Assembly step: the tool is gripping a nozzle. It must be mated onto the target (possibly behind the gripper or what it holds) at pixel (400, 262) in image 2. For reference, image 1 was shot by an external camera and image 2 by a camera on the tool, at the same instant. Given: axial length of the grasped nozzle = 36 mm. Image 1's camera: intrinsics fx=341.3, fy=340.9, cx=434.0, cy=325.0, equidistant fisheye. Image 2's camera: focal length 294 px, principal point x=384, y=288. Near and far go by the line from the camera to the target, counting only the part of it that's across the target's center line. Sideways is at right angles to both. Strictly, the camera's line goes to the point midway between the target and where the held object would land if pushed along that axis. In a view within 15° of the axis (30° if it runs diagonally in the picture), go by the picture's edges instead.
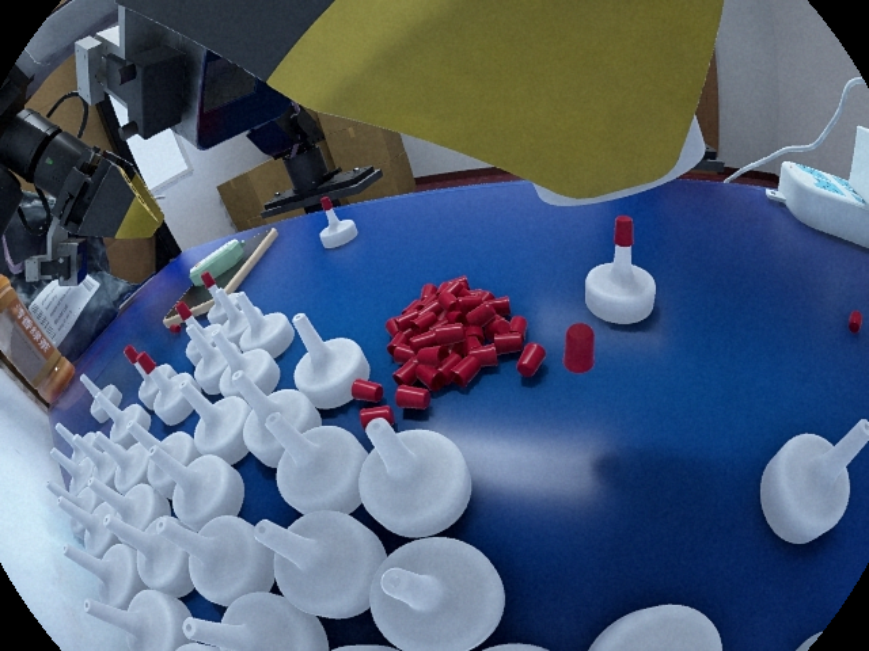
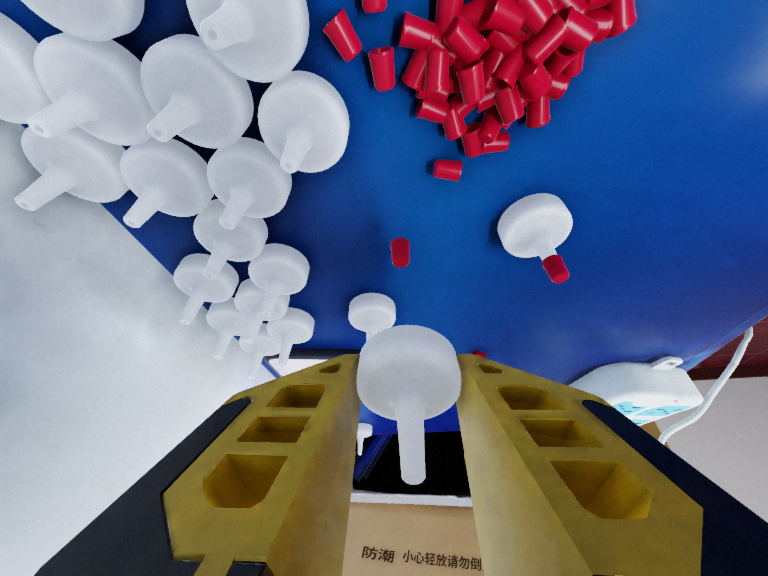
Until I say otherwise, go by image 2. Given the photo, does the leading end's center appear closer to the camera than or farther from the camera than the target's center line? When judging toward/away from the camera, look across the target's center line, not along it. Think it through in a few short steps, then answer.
Image 2: leading end at x=407, y=362, target at x=400, y=262
Image 1: leading end at x=619, y=165, target at x=580, y=330
Let g be the gap along the axis, d the offset away from image 2's camera, and s the offset to the right in image 2
s ≈ 0.1 mm
In image 2 it looks 33.1 mm out along the axis: 0.7 g + 0.71 d = 33.1
In image 1 it looks 8.0 mm across the axis (right is positive): 1.0 d + 0.03 s = 8.0
Solving: g = 39.2 mm, d = 8.0 mm
So: Farther
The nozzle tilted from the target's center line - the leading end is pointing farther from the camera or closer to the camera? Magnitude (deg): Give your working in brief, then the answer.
If it were straight, the nozzle would be seen about 64° from end-on
It's seen about 45° from end-on
Its rear end leans 64 - 45 = 19° closer to the camera, so its leading end points farther from the camera
So: 19 degrees farther
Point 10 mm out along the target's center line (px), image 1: x=581, y=296
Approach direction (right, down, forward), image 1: [0.24, 0.76, 0.61]
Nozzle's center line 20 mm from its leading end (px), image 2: x=410, y=416
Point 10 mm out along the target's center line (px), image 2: x=402, y=281
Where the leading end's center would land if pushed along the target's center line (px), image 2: x=401, y=276
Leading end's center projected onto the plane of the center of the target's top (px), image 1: x=612, y=332
